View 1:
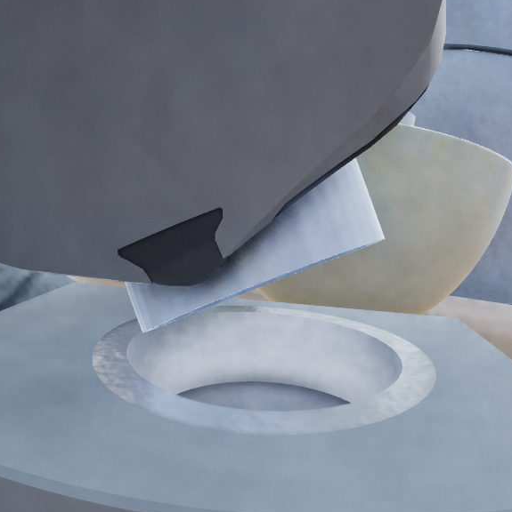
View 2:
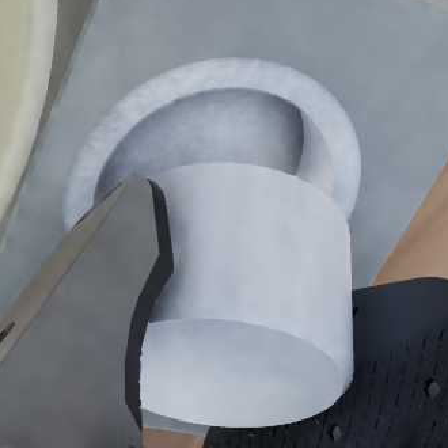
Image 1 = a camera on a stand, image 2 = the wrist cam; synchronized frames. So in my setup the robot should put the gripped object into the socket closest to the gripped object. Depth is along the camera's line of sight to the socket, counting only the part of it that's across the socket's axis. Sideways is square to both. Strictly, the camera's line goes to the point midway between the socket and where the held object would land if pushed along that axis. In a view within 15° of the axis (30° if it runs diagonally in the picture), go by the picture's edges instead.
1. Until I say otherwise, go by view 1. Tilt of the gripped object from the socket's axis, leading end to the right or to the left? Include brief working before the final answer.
Leading end at (263,284)
10 mm back along its center line: (240,218)
If it were straight, that would be at (270,213)
The difference has a component of 29.7 px to the left
At about 7.0 px/mm, that's 29.7 / 7.0 = 4.2 mm
Its tail end leans asin(4.2 / 10) = 25° that way, so its leading end points to the right
Answer: Right
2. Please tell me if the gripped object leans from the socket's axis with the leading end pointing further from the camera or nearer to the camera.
Nearer
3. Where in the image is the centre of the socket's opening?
(265,347)
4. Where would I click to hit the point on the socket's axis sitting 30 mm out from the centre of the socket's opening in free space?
(285,138)
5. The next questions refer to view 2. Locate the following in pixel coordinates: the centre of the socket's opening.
(215,199)
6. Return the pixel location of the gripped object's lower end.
(229,235)
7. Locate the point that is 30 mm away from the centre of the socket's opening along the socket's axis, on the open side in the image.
(272,317)
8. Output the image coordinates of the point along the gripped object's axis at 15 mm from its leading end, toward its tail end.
(223,321)
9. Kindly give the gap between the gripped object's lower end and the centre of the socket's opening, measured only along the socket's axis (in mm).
9.3
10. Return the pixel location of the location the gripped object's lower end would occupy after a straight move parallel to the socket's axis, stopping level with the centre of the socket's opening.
(214,203)
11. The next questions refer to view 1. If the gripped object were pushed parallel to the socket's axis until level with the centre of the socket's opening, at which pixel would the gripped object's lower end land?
(259,346)
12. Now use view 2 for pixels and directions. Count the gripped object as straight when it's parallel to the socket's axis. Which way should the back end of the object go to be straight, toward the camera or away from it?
Toward the camera, by 13°.
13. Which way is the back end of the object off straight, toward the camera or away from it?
Away from the camera, by 13°.
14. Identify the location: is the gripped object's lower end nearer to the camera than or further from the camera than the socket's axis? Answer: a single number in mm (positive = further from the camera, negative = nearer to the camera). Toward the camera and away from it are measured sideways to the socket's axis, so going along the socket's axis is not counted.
0.7
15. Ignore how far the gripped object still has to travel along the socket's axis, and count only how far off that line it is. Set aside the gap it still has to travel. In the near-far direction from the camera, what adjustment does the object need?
Move it nearer the camera.
